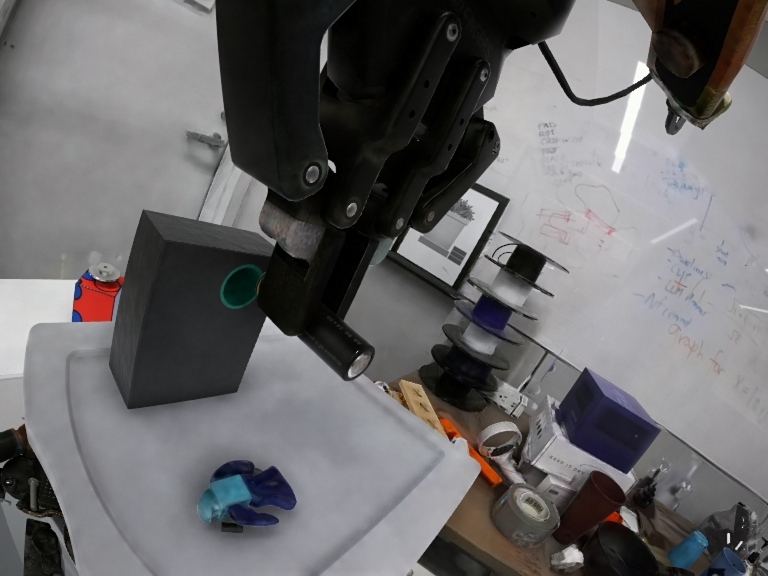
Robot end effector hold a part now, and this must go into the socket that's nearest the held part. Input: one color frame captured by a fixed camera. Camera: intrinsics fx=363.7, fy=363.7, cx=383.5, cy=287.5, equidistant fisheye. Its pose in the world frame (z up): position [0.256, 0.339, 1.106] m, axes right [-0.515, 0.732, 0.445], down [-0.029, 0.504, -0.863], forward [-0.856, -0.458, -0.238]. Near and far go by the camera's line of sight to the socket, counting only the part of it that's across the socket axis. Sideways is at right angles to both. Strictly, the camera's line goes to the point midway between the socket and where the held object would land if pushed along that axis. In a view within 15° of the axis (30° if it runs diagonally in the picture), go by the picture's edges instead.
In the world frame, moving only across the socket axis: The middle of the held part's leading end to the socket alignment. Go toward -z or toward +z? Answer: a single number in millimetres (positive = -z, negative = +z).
8
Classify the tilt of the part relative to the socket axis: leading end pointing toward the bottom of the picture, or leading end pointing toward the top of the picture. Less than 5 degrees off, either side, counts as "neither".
neither
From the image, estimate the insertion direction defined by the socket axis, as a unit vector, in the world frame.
[0.00, -1.00, 0.00]
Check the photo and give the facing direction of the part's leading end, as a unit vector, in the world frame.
[0.00, -1.00, 0.02]
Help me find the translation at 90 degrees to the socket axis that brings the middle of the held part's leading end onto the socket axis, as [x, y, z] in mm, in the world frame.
[3.5, 0.0, -7.9]
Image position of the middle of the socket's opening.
(242, 287)
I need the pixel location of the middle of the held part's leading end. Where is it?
(268, 281)
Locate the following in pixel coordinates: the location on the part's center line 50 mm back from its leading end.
(359, 363)
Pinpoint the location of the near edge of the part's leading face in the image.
(260, 272)
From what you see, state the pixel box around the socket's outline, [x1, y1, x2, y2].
[223, 267, 260, 305]
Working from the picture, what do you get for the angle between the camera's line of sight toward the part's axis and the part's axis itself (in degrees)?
48 degrees
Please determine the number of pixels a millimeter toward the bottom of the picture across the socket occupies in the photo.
2.5
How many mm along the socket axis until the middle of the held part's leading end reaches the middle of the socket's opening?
9 mm
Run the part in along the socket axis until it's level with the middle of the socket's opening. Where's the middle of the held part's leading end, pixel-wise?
(255, 270)
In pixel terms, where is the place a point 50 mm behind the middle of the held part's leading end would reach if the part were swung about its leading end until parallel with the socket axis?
(360, 361)
